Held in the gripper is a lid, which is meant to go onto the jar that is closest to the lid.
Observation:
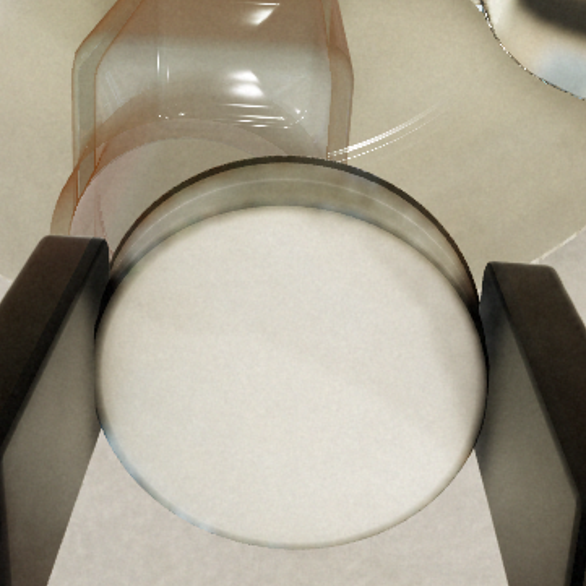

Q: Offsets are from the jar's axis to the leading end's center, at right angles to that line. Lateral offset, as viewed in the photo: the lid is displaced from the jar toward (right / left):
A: Right

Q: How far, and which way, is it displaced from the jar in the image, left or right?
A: 13 mm right

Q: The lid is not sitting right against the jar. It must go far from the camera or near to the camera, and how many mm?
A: Near to the camera, by 1 mm.
